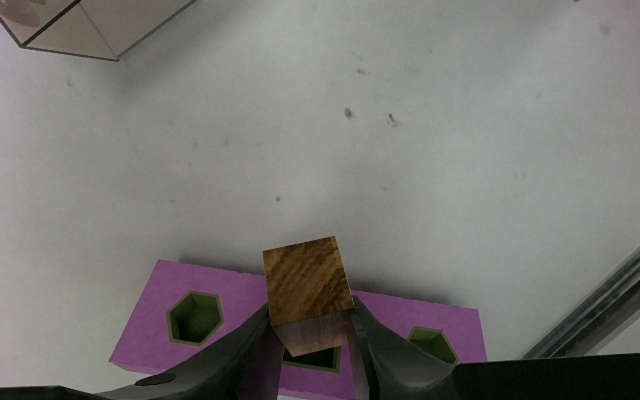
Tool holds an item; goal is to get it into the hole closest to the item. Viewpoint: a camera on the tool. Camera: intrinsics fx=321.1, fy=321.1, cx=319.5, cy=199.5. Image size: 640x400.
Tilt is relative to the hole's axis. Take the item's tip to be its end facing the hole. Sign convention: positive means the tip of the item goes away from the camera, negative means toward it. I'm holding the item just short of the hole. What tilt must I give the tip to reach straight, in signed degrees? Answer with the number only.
-5
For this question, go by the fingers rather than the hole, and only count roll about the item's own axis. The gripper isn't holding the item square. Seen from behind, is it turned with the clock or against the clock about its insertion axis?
It's turned against the clock.
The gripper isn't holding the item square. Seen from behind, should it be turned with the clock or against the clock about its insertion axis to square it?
It should be turned with the clock.
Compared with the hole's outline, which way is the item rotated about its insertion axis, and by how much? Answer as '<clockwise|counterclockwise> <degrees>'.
counterclockwise 19
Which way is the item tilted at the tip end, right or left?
Right
